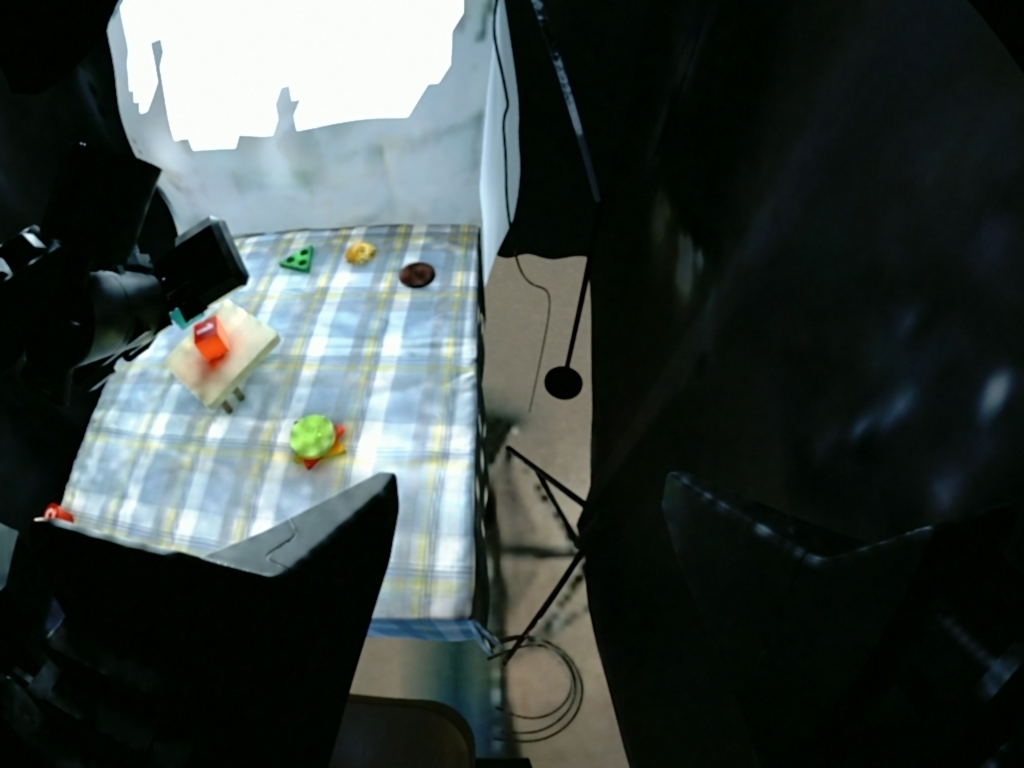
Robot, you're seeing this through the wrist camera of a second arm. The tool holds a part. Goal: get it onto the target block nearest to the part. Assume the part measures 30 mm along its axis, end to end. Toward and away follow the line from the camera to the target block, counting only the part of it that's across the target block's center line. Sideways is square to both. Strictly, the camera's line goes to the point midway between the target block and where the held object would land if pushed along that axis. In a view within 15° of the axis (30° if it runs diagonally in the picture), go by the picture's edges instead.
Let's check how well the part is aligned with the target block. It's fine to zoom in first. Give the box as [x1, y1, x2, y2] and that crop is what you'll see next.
[150, 270, 250, 370]
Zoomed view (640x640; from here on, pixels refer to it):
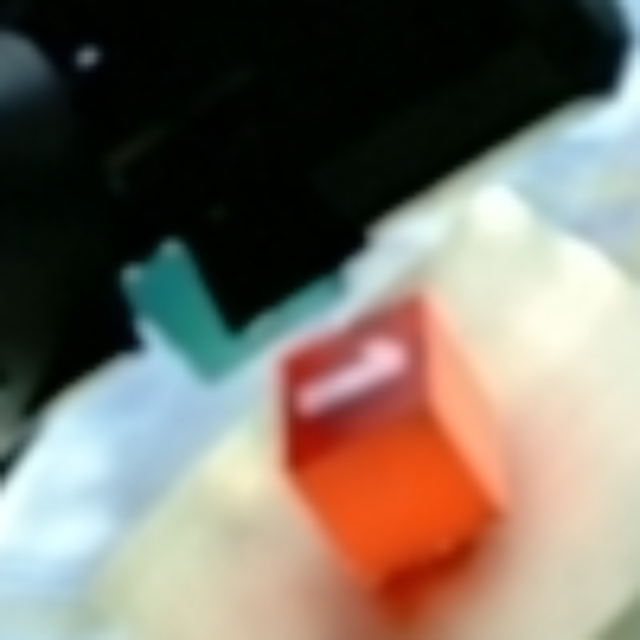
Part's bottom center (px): (273, 282)
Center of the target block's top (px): (351, 378)
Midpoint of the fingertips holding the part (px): (201, 206)
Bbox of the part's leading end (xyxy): [199, 176, 351, 392]
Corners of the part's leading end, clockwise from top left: (199, 271), (337, 176), (351, 293), (209, 392)
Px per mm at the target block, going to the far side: 3.6
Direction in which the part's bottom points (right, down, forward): [0.09, 0.48, 0.87]
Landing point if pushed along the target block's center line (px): (346, 395)

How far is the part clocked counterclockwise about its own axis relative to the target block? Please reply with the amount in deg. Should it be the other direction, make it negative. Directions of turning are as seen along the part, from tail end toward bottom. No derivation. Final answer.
3

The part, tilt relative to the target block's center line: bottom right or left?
Right

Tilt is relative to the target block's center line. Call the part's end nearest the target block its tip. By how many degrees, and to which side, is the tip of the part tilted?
9° to the right

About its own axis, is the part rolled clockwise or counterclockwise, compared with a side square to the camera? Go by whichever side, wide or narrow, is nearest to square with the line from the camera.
Clockwise
